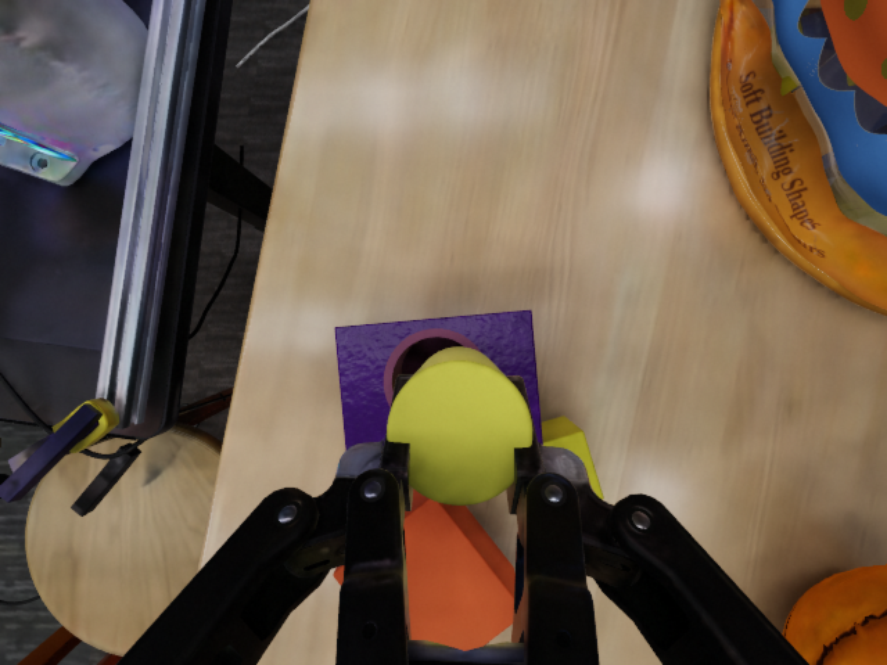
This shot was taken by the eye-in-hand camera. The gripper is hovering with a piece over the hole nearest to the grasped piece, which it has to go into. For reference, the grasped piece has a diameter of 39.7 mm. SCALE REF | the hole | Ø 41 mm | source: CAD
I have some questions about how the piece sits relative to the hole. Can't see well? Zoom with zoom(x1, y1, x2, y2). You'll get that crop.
zoom(370, 300, 600, 530)
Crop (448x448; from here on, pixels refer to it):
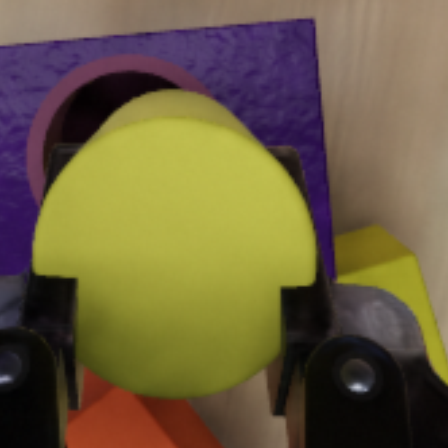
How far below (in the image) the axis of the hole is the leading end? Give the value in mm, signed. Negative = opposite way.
+4
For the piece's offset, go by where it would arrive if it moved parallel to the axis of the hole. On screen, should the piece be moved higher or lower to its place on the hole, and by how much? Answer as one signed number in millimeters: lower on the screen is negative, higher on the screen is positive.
+4 mm
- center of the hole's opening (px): (129, 158)
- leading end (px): (172, 174)
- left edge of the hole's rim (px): (42, 158)
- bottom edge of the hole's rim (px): (129, 245)
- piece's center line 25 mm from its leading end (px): (173, 193)
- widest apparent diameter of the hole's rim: 175 px
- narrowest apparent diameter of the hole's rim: 173 px
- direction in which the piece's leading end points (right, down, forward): [0.03, -0.01, 1.00]
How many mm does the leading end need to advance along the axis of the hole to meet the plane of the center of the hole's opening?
Can't tell exactly from nearly end-on: about 0 to 14 mm. A look from the side would settle it.
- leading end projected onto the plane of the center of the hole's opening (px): (172, 174)
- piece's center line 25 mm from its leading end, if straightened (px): (175, 194)
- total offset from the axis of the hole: 11 mm
